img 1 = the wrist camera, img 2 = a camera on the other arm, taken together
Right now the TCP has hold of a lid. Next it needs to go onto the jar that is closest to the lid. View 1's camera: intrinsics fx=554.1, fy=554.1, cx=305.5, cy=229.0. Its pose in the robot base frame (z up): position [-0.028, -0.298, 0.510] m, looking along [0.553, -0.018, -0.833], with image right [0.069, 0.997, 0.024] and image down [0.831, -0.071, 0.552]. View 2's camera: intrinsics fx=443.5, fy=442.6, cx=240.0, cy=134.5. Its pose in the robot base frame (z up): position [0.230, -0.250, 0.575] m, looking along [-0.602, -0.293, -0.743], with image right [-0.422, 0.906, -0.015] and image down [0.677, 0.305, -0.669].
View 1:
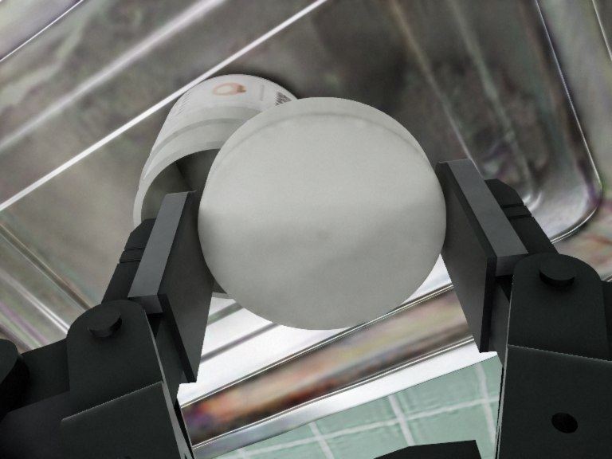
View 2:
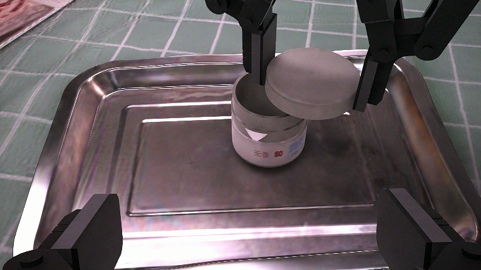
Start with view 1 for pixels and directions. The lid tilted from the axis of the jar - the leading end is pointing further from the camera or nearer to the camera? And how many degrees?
Further, 3°

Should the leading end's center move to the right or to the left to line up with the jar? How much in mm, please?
Left, 21.5 mm

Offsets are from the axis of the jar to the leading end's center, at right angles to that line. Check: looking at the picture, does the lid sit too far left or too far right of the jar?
Too far right

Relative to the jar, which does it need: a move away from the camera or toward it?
away

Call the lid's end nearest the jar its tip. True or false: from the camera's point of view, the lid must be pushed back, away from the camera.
True
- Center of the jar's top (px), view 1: (228, 227)
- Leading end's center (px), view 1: (320, 210)
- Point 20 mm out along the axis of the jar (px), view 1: (220, 278)
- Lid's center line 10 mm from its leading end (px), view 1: (322, 231)
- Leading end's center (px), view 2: (310, 89)
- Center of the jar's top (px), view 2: (270, 90)
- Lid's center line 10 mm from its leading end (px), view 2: (312, 75)
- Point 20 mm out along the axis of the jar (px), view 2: (271, 64)
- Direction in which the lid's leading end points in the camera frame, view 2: [-0.01, 0.71, 0.70]
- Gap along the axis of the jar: 4.7 mm
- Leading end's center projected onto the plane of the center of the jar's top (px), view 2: (309, 95)
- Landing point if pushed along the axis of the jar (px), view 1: (319, 199)

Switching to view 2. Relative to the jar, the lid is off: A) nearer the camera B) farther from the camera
A

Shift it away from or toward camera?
Away
